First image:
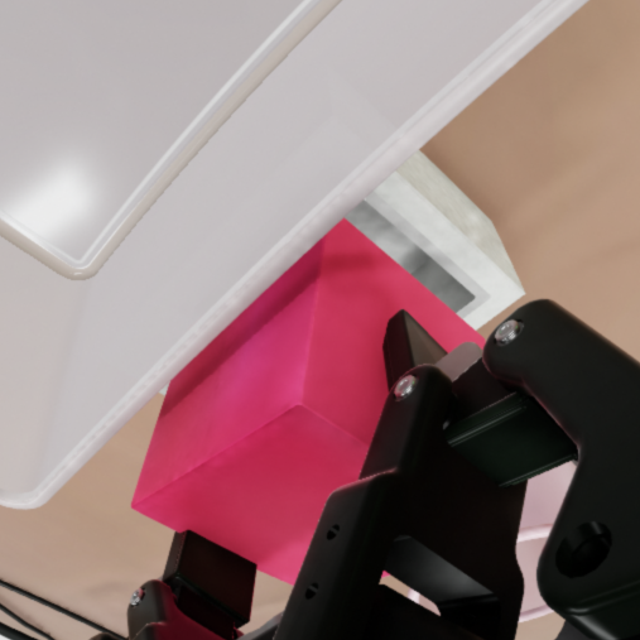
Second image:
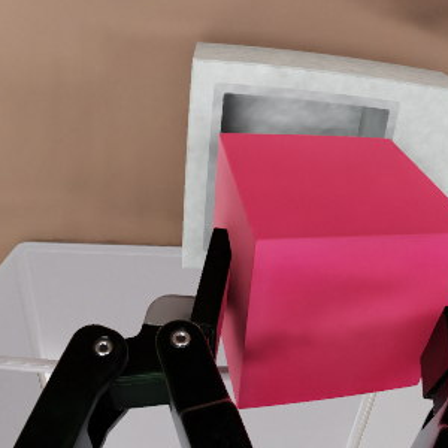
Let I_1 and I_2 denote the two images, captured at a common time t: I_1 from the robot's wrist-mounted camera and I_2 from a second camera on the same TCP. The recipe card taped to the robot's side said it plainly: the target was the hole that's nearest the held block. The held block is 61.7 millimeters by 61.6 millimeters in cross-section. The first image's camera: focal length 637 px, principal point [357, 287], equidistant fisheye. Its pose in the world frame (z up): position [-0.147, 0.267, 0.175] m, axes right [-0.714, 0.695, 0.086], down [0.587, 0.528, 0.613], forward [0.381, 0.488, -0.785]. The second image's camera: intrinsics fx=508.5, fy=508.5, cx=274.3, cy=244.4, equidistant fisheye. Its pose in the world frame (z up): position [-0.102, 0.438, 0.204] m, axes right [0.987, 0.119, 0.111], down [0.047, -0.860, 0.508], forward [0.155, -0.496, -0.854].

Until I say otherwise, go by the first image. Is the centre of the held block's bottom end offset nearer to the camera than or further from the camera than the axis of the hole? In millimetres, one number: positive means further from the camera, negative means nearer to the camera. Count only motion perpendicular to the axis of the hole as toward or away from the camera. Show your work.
The first image: leading end at [334, 333], hole at [335, 303]
The second image: leading end at [296, 211], hole at [298, 178]
Let g be the gap along the axis, d the offset away from the first image's camera, and s the offset to the right in the first image
s ≈ -1.2 mm
In the first image it looks 8.4 mm out along the axis: 0.64 g + 0.77 d = 8.4
In the second image it looks -4.8 mm across the axis (right is positive): 0.93 d - 0.36 s = -4.8
Solving: g = 19.9 mm, d = -5.6 mm
So: -5.6
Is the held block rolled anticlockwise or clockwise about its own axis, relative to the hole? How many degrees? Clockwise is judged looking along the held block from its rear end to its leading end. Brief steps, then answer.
Across its leading end, its midline runs from [251, 271] to [406, 386]
Matched to the hole, that would run from [252, 270] to [405, 387]
So it's rolled about 1° anticlockwise
So: anticlockwise, 1°
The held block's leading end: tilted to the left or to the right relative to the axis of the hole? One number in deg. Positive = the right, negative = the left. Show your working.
Leading end at [334, 333]
50 mm back along its center line: [317, 481]
If it were straight, that would be at [347, 477]
The difference has a component of 30.5 px to the left
At about 4.32 px/mm, that's 30.5 / 4.32 = 7.1 mm
Its rear end leans asin(7.1 / 50) = 8° that way, so its leading end points to the right
So: 8
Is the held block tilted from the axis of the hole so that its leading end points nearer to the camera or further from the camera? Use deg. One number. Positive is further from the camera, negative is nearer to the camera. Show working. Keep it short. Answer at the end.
Leading end at [334, 333]
50 mm back along its center line: [317, 481]
If it were straight, that would be at [347, 477]
The difference has a component of 3.5 px further from the camera
At about 2.44 px/mm, that's 3.5 / 2.44 = 1.4 mm
Its rear end leans asin(1.4 / 50) = 2° that way, so its leading end points nearer to the camera
So: -2
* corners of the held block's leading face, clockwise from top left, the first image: [187, 326], [330, 203], [486, 338], [338, 426]
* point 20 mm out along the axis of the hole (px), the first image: [340, 347]
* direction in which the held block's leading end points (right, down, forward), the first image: [0.05, -0.64, 0.76]
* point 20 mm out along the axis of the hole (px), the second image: [306, 200]
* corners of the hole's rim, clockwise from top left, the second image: [223, 92], [390, 109], [359, 251], [211, 244]
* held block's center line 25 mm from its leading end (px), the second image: [316, 251]
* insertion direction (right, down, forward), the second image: [-0.11, -0.51, 0.85]
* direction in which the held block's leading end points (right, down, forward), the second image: [-0.22, -0.57, 0.79]
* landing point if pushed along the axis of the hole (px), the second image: [289, 189]
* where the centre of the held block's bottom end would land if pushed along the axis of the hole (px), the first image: [330, 290]
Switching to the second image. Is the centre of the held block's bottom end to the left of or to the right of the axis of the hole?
left
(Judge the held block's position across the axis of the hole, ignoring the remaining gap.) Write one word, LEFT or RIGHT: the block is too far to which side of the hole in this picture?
LEFT
